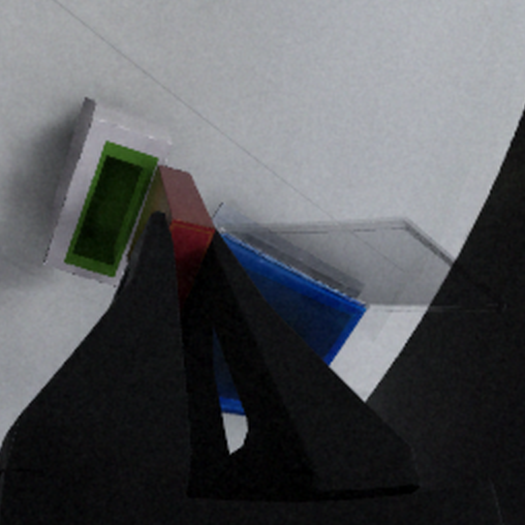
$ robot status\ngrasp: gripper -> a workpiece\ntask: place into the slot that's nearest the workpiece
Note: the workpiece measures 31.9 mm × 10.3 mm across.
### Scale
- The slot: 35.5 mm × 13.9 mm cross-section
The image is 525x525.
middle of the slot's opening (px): (109, 212)
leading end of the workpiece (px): (157, 214)
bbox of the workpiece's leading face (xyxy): [126, 162, 190, 262]
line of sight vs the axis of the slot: 21°
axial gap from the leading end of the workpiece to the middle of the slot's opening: 0.47 cm
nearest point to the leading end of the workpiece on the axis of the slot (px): (109, 218)
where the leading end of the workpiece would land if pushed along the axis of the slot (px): (156, 209)
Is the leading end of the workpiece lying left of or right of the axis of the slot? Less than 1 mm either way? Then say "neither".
right
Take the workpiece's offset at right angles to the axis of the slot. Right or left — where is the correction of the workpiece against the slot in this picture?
Left
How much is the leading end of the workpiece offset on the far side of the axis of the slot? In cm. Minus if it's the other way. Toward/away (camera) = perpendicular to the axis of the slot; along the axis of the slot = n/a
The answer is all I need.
-0.04
